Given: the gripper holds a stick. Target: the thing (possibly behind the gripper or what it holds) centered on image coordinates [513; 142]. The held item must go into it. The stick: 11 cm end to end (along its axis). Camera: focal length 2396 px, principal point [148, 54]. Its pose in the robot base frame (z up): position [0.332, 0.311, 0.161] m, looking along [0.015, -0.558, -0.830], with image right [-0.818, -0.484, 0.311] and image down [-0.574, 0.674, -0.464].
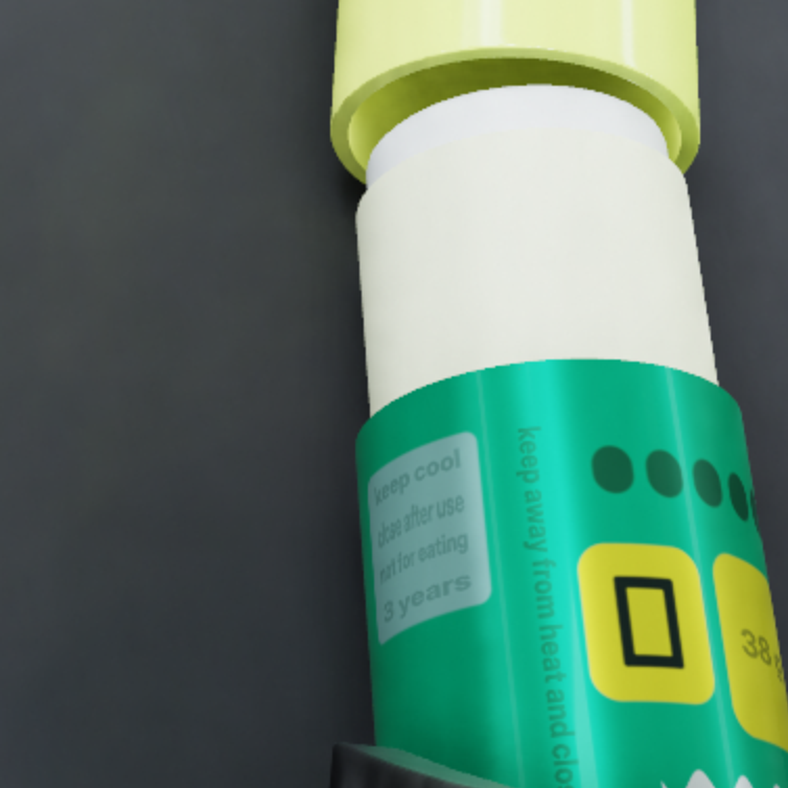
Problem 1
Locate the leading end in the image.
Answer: [514, 157]
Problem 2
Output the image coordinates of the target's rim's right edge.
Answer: [682, 145]
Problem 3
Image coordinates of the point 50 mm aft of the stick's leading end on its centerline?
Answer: [583, 760]
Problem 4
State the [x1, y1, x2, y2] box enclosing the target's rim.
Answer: [349, 57, 680, 217]
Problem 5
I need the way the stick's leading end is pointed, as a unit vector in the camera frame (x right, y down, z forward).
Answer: [-0.02, -0.85, 0.53]
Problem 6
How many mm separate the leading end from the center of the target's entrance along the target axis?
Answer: 2.0 mm
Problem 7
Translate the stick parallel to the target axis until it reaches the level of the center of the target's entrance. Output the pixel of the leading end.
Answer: [514, 136]
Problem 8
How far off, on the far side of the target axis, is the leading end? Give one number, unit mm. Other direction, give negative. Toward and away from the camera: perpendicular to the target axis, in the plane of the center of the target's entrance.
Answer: -0.9
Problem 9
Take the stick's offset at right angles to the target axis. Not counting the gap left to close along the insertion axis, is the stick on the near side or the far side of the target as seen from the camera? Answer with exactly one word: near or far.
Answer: near
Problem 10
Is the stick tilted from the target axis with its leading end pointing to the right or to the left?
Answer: Left
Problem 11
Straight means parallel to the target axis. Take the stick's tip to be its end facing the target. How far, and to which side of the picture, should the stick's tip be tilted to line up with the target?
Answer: 6.3° to the right
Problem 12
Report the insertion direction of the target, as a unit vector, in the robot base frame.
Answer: [0.43, -0.90, 0.00]
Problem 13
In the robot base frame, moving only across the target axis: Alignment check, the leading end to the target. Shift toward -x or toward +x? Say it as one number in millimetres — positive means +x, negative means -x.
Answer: -0.2
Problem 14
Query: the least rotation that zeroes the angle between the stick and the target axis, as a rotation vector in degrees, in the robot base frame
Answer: [-3, -1, -5]
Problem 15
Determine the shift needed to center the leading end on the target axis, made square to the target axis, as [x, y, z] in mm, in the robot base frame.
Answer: [-0.2, -0.1, -0.9]
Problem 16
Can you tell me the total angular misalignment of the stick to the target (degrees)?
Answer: 6.3°
